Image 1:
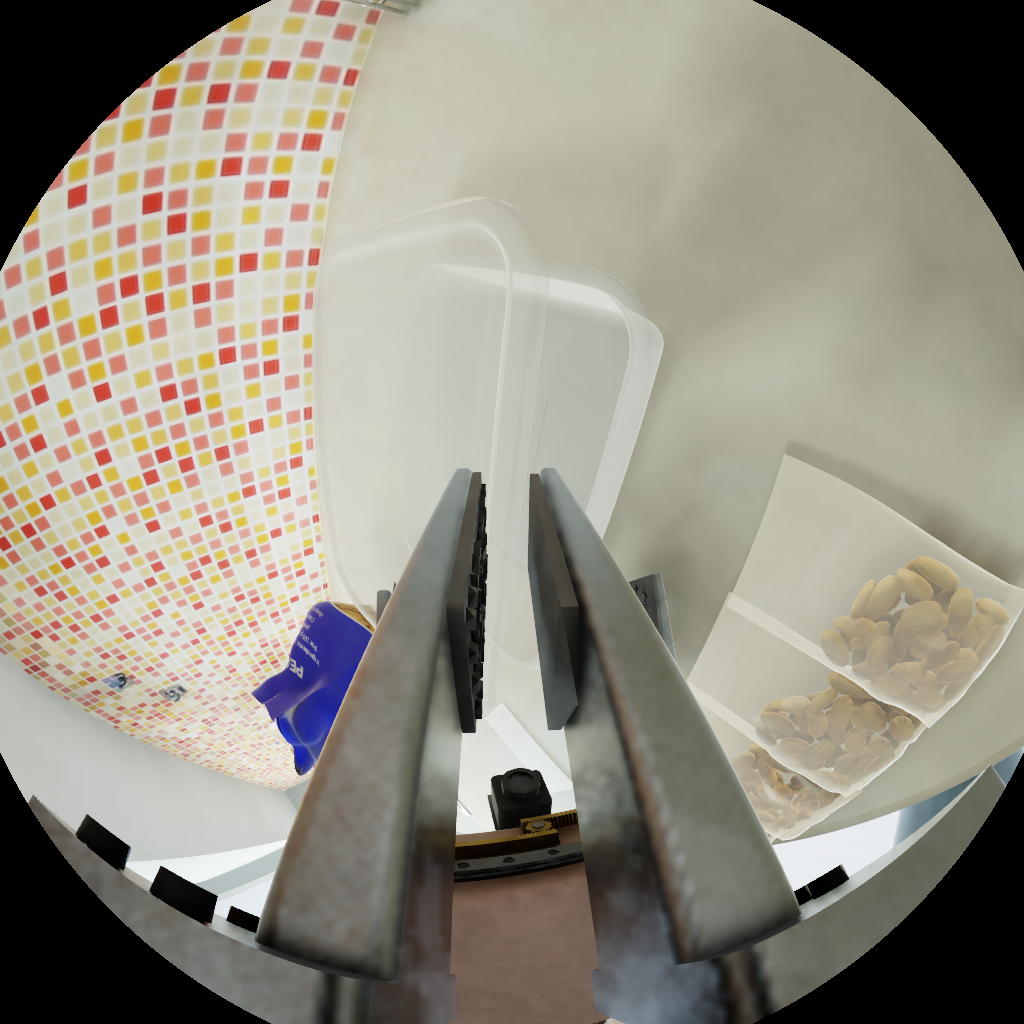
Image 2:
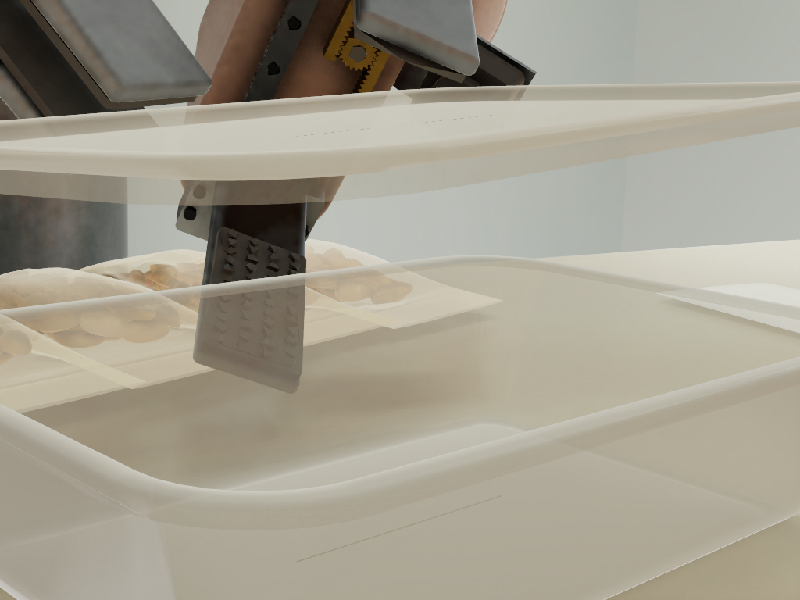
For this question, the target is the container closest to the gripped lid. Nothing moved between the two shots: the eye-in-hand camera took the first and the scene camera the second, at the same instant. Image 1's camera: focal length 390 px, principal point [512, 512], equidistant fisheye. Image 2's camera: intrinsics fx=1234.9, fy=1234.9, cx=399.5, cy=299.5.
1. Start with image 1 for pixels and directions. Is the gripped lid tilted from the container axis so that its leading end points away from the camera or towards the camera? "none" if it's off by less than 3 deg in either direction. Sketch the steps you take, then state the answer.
If it were straight, the gripped lid would be seen about 67° from end-on
It's seen about 63° from end-on
Its rear end leans 67 - 63 = 4° towards the camera, so its leading end points away from the camera
=> Away
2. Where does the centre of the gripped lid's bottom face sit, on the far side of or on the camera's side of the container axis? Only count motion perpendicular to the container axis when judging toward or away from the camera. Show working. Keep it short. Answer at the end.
Image 1: leading end at [388, 480], container at [472, 476]
Image 2: leading end at [402, 134], container at [414, 330]
Let g be the gap along the axis, d the offset away from image 1's camera, and s the offset downward in image 1
s ≈ -8.1 mm
In image 1 it looks 28.2 mm out along the axis: 0.82 g + 0.57 d + 0.02 s = 28.2
In image 2 it looks -3.4 mm across the axis (right is positive): 0.99 d + 0.16 s = -3.4
Solving: g = 36.1 mm, d = -2.1 mm
=> Camera's side
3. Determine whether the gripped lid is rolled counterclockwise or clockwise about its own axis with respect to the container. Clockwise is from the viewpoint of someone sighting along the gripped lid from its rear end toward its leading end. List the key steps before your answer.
Across its leading end, its midline runs from [396, 221] to [402, 647]
Matched to the container, that would run from [414, 217] to [391, 635]
So it's rolled about 6° counterclockwise
=> Counterclockwise
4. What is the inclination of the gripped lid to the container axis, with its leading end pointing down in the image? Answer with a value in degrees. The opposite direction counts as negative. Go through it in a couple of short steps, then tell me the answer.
Leading end at [388, 480]
10 mm back along its center line: [363, 488]
If it were straight, that would be at [363, 488]
The difference has a component of 0.5 px up in the image
At about 2.98 px/mm, that's 0.5 / 2.98 = 0.2 mm
Its rear end leans asin(0.2 / 10) = 1° that way, so its leading end points down in the image
=> 1
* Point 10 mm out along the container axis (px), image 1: [452, 483]
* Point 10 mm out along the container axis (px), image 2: [416, 276]
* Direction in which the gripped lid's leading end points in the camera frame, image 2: [0.04, 0.98, 0.20]
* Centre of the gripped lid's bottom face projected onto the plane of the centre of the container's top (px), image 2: [394, 339]
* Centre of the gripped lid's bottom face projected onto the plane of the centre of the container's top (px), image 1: [469, 455]
